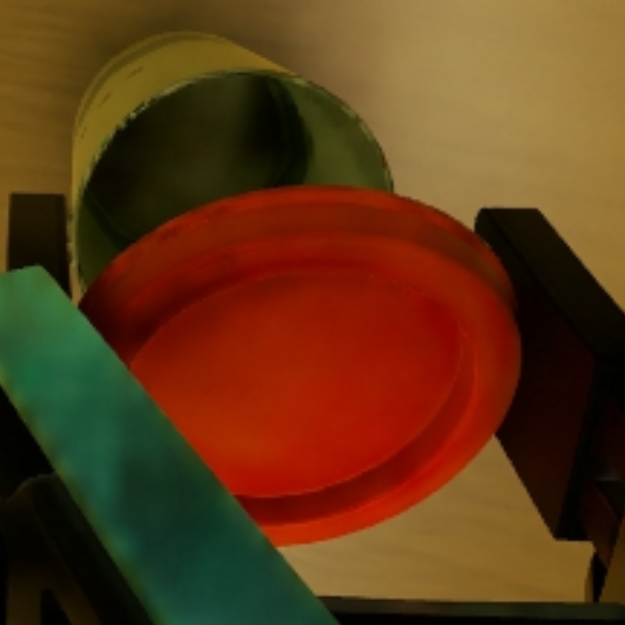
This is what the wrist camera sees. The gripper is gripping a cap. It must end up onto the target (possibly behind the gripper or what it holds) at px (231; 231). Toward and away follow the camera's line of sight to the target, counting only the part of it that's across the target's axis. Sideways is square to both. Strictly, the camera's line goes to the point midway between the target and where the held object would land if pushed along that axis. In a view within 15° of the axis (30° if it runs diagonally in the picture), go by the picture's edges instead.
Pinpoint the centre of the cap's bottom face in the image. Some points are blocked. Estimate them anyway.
(282, 360)
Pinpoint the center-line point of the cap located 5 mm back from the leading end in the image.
(290, 391)
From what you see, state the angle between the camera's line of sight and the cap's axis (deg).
45
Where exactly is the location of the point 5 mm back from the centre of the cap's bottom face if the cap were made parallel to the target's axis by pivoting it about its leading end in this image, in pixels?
(289, 377)
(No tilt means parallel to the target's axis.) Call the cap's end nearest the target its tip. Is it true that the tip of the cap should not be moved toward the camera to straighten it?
Yes
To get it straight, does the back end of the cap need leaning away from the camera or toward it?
Toward the camera
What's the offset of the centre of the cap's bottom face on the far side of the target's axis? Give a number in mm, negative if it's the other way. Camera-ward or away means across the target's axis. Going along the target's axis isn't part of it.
+5
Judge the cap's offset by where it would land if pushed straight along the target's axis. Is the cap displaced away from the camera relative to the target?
Yes
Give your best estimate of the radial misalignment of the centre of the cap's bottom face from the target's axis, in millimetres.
5
